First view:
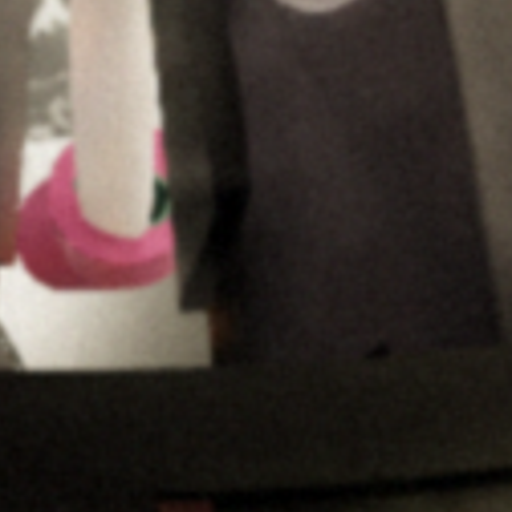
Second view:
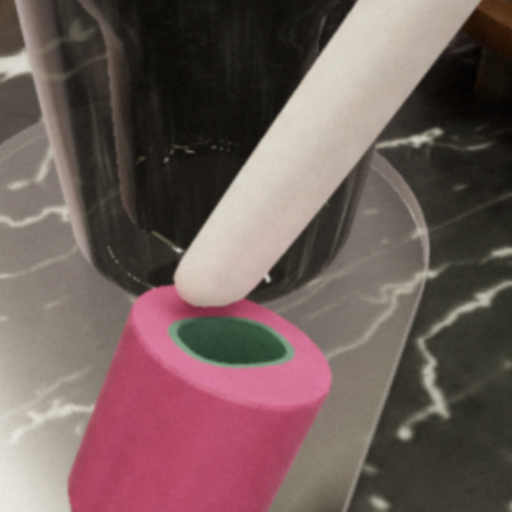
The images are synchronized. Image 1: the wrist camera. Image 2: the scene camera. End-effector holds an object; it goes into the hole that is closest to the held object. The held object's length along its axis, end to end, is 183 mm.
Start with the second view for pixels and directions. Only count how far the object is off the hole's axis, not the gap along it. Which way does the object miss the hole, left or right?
left
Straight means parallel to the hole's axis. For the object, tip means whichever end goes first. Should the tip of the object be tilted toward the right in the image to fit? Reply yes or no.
yes
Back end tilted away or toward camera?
toward
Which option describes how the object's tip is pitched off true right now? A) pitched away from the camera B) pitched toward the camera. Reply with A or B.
A
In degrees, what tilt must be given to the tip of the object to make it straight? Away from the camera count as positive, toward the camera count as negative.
-4.8°
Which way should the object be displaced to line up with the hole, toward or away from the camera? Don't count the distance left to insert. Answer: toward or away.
toward
